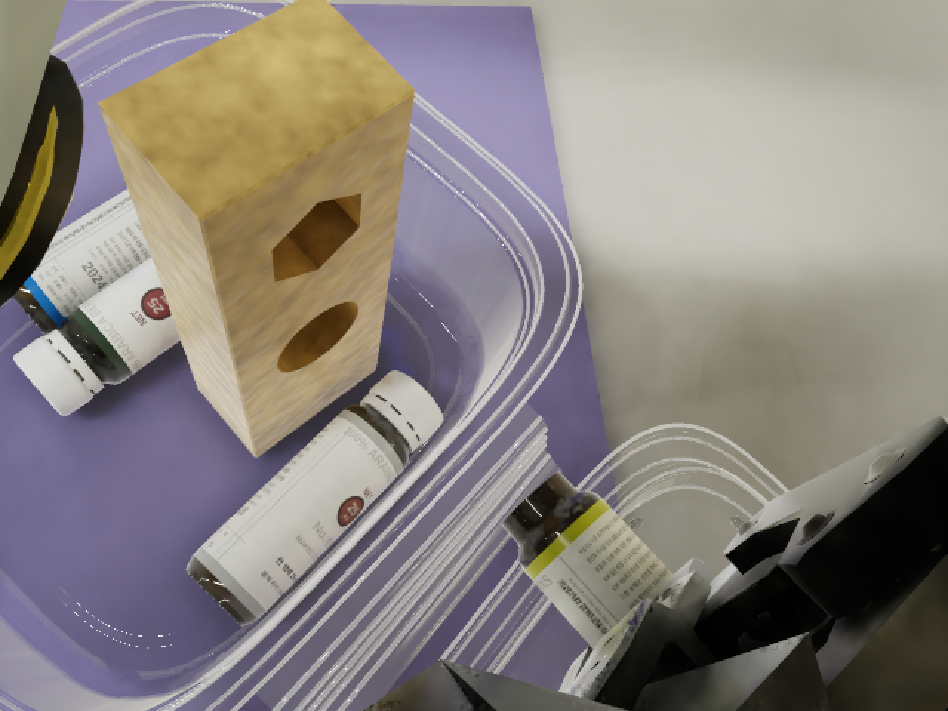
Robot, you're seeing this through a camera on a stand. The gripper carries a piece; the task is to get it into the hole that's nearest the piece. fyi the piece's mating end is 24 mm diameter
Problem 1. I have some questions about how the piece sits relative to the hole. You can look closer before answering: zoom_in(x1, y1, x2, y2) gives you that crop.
zoom_in(80, 100, 630, 650)
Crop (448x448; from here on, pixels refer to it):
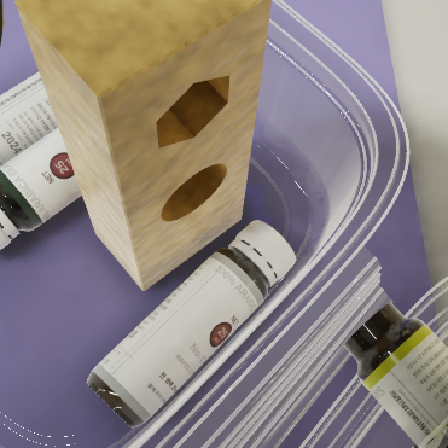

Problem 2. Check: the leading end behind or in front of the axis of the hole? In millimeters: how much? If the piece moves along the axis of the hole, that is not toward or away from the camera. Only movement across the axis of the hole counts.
1 mm in front

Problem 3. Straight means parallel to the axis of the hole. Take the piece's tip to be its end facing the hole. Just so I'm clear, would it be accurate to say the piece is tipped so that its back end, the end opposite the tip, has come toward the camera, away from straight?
Yes

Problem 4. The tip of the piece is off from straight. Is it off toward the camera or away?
away

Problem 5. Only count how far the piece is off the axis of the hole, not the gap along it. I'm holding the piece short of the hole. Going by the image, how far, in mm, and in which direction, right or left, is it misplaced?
12 mm, right
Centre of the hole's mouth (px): (194, 192)
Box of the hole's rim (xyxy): [160, 163, 226, 221]
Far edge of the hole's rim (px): (204, 202)
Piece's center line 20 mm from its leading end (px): (416, 378)
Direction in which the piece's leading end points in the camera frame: [-0.66, -0.71, 0.25]
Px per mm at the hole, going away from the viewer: 1.1
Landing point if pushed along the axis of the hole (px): (224, 165)
